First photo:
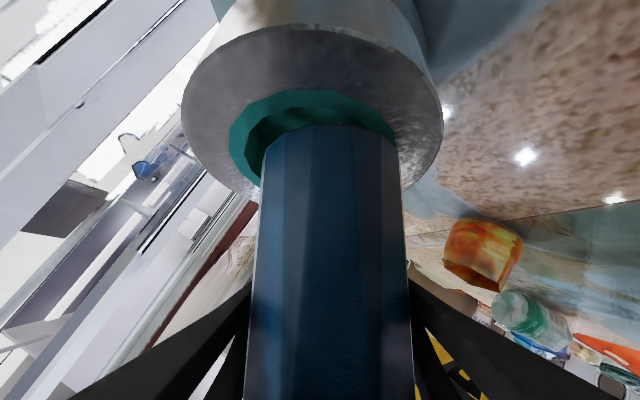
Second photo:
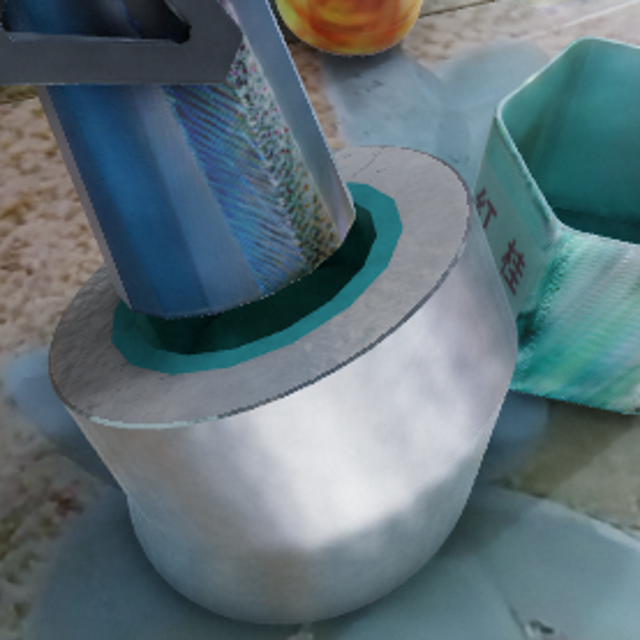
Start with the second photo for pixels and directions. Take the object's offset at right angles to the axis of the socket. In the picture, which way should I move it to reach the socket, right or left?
right
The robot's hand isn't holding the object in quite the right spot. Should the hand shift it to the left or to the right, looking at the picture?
It should shift it to the right.
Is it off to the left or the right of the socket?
left
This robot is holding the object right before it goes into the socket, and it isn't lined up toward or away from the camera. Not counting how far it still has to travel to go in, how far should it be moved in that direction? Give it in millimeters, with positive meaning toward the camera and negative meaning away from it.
+10.4 mm
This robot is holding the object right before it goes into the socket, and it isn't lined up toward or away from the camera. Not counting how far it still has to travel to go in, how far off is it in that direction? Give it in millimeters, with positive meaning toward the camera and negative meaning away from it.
-10.4 mm
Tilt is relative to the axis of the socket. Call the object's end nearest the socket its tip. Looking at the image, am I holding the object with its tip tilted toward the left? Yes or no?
Yes
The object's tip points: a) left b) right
a
